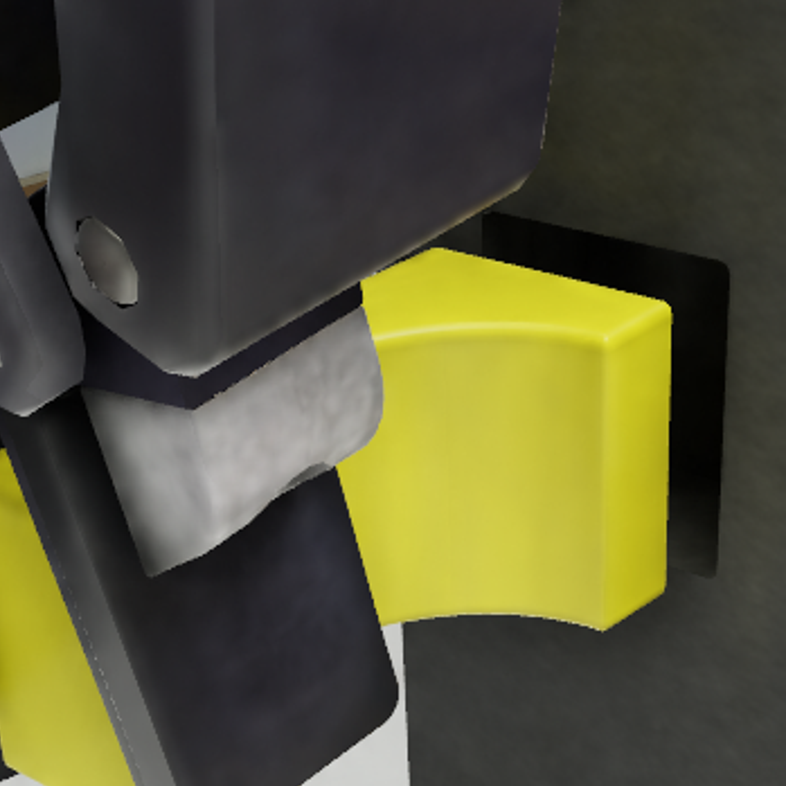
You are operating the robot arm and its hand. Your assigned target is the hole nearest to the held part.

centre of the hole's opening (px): [594, 395]
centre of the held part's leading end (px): [551, 419]
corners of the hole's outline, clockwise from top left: [476, 202], [730, 264], [716, 591], [483, 503]
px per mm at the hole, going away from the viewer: 7.1
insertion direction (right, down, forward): [0.75, -0.39, 0.53]
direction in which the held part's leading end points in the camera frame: [0.71, -0.44, 0.55]
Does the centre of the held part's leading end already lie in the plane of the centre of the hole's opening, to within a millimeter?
no
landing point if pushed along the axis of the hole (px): [596, 399]
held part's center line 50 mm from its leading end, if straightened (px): [151, 597]
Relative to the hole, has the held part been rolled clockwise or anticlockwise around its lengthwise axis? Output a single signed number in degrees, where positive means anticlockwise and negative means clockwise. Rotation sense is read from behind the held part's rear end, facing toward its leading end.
-1
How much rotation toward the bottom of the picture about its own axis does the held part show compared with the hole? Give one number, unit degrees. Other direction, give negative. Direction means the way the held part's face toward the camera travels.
1
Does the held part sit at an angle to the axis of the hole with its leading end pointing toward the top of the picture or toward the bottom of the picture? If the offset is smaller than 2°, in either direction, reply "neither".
up
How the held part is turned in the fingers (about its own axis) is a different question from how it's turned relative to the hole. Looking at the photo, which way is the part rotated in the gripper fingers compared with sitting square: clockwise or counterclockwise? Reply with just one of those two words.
clockwise
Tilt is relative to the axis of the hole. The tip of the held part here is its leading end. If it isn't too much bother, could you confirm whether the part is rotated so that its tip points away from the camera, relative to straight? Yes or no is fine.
Yes
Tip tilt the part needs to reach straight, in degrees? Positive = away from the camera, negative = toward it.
-2°
